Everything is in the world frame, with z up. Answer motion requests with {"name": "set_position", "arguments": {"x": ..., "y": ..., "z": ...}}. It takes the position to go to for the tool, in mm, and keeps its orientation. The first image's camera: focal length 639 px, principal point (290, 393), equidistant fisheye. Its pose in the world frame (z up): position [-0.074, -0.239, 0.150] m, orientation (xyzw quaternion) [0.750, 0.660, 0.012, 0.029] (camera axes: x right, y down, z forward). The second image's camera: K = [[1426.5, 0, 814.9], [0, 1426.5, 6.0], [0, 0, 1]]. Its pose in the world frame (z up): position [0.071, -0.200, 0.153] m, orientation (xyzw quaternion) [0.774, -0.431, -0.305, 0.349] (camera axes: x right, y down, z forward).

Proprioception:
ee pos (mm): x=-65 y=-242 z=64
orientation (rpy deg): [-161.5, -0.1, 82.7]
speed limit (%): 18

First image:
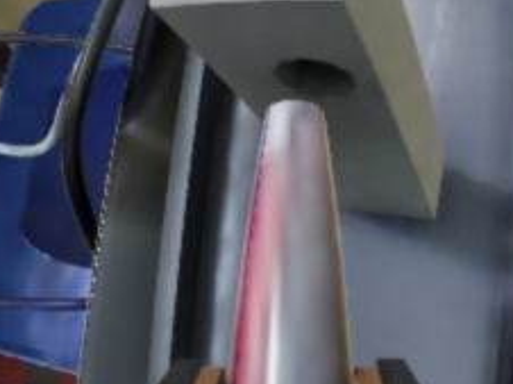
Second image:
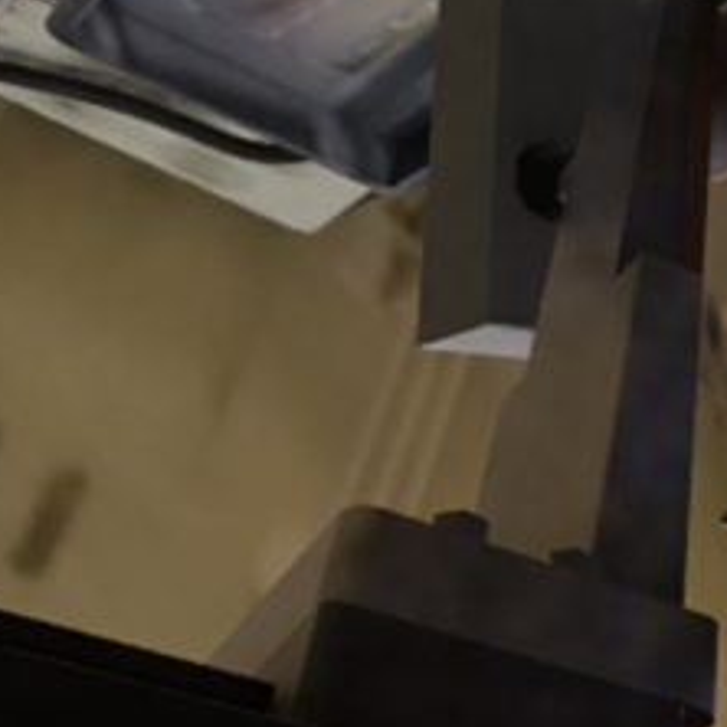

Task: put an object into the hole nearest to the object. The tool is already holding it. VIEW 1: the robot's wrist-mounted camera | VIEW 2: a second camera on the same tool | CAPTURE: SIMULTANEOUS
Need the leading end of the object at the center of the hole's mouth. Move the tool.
{"name": "set_position", "arguments": {"x": -71, "y": -238, "z": 61}}
